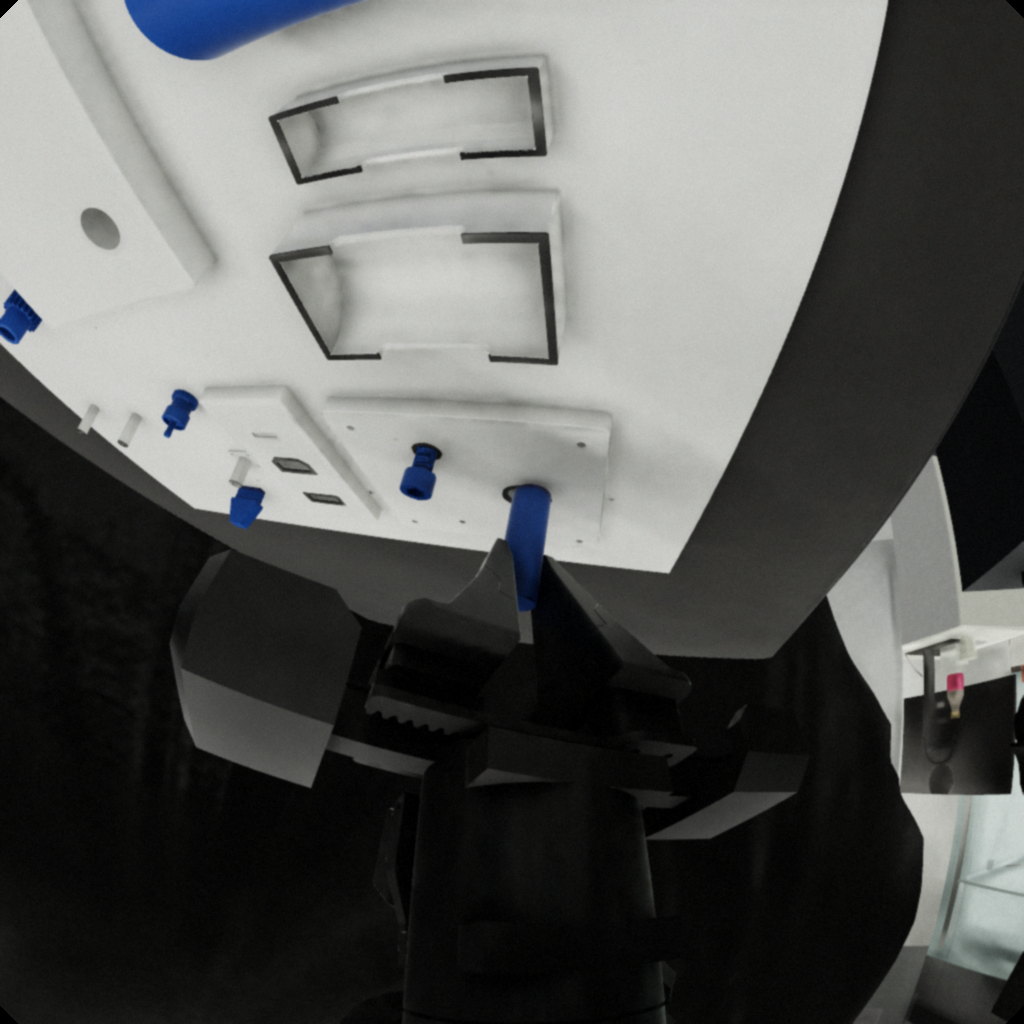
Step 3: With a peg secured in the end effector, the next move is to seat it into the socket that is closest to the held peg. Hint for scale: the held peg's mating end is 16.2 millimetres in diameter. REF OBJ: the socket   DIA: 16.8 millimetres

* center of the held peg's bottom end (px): (532, 494)
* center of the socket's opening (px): (526, 497)
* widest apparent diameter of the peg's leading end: 38 px
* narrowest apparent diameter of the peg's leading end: 22 px
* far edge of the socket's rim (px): (525, 505)
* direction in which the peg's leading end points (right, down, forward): [0.16, -0.82, 0.55]
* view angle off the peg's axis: 54 degrees
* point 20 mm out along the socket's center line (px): (519, 539)
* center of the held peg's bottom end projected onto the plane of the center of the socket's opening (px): (533, 489)

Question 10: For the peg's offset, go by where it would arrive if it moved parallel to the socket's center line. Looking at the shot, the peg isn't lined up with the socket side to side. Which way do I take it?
Left

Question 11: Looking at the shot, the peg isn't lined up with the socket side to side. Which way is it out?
Right

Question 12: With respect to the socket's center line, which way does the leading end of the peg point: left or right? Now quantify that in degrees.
0 degrees

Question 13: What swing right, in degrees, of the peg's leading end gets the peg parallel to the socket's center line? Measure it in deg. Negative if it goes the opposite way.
0

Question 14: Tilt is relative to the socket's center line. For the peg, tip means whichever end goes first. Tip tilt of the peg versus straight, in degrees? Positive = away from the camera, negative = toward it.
+9°

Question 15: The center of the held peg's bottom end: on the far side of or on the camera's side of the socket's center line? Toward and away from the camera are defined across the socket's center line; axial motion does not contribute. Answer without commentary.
camera's side
